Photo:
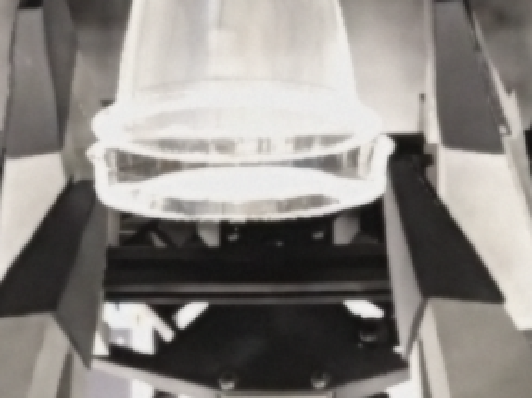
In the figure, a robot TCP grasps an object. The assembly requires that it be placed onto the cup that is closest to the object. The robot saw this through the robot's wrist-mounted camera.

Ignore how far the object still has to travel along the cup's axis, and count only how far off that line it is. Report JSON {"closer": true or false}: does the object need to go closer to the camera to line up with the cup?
{"closer": true}
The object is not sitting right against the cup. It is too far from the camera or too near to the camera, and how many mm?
Too far from the camera, by 2.3 mm.
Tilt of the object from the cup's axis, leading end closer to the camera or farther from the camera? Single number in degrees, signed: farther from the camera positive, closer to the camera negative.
1
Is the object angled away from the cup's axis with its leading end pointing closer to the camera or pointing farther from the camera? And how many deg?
farther, 1 degree
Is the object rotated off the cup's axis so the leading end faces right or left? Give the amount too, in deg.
left, 1 degree
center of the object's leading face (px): (240, 155)
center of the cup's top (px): (236, 137)
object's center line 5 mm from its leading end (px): (241, 187)
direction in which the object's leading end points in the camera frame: [-0.02, -0.97, 0.24]
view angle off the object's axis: 79 degrees
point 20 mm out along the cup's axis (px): (236, 267)
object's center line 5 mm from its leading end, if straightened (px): (240, 187)
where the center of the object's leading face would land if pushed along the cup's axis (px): (240, 140)
